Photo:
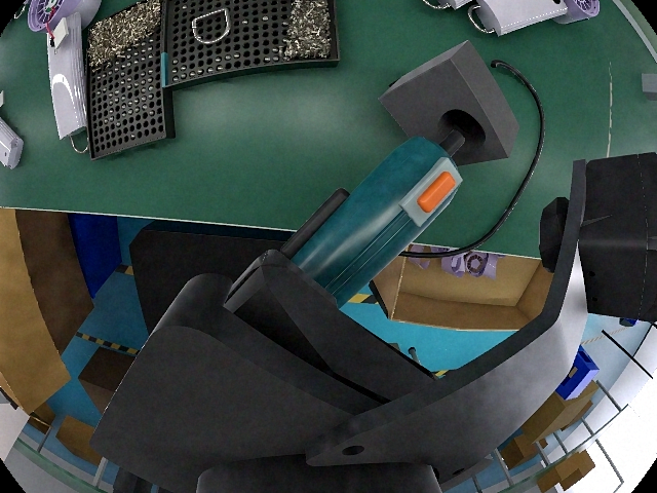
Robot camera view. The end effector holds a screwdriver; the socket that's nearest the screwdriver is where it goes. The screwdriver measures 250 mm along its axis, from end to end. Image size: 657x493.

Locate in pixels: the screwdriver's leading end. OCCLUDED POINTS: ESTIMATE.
[458, 136]
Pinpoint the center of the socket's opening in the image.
[460, 131]
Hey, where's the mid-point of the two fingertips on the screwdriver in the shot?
[301, 295]
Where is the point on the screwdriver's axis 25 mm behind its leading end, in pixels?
[430, 166]
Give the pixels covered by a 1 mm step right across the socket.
1.8
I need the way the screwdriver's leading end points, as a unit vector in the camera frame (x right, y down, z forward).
[0.70, -0.71, -0.12]
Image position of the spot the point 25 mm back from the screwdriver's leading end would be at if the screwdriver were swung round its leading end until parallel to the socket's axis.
[441, 164]
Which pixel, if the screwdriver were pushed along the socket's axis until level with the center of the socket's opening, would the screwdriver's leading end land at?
[461, 131]
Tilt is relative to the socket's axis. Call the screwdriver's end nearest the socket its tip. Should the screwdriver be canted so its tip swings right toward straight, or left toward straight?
Left
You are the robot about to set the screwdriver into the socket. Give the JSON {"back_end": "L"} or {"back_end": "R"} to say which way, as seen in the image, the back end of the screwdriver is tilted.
{"back_end": "L"}
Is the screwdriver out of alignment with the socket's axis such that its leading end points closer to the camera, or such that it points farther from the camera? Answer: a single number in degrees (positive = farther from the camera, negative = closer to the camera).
-19.2
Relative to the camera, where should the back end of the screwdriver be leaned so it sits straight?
Toward the camera
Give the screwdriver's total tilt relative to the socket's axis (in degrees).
21.6
